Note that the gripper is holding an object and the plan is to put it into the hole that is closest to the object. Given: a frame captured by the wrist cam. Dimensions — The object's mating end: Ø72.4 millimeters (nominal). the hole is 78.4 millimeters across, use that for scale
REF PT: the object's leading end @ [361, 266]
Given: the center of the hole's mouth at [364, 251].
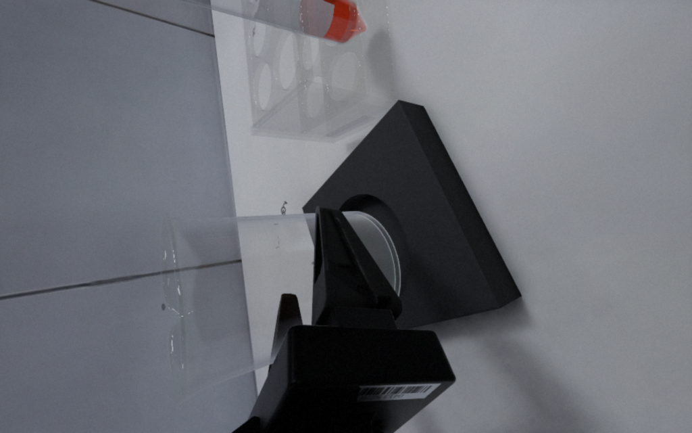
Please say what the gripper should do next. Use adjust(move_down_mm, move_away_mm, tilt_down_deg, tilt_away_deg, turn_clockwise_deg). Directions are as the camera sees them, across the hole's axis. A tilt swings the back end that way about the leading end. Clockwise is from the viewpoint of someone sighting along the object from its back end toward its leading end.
adjust(-9.2, 4.1, 2, -1, 0)
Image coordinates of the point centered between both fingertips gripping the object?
[305, 260]
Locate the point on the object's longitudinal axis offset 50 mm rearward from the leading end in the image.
[290, 280]
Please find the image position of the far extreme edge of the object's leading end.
[333, 272]
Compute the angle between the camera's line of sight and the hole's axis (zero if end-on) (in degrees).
50°
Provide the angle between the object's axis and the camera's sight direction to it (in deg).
52°
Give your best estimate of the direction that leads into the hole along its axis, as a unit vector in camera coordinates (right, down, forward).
[0.79, -0.07, 0.61]
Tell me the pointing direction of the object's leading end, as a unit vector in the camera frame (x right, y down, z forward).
[0.80, -0.05, 0.59]
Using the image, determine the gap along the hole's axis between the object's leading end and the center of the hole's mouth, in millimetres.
8.2 mm
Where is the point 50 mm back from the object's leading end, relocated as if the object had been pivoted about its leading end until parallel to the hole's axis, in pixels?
[292, 283]
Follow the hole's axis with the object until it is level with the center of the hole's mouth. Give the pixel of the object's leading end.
[371, 264]
